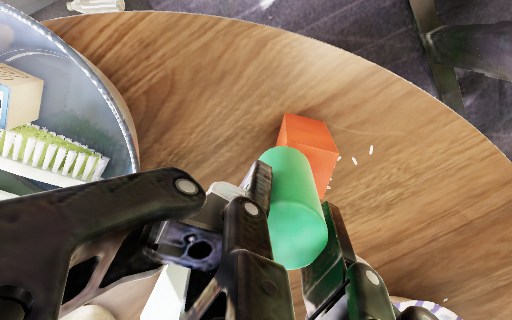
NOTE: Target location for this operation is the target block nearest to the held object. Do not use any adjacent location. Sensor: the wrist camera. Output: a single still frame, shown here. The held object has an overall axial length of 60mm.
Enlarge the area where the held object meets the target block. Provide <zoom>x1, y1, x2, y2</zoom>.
<zoom>210, 90, 420, 300</zoom>
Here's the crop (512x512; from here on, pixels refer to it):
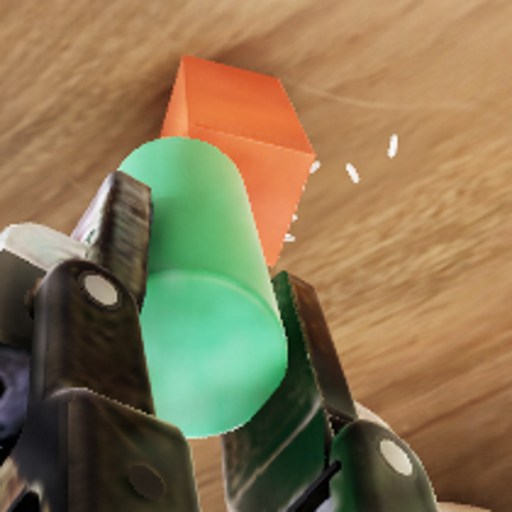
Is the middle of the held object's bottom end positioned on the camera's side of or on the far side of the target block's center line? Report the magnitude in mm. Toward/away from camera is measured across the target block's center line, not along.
3.3 mm to the camera's side
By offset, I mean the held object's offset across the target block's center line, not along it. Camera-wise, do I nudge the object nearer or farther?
farther
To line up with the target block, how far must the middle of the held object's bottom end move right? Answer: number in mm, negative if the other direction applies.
11.8
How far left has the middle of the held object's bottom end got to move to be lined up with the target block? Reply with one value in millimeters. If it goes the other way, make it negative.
-11.8
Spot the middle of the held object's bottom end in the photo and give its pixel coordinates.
(177, 198)
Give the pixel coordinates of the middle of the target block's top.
(232, 197)
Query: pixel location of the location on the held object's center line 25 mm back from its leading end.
(179, 252)
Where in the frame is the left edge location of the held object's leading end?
(111, 205)
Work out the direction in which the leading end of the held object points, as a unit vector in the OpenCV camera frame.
[0.07, -0.37, 0.93]
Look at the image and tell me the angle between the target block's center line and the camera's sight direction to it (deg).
25
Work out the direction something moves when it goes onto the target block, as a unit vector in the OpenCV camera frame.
[0.07, -0.38, 0.92]
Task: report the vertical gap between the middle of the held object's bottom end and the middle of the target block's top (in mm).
4.7
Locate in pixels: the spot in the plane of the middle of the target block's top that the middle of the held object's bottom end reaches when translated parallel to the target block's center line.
(177, 189)
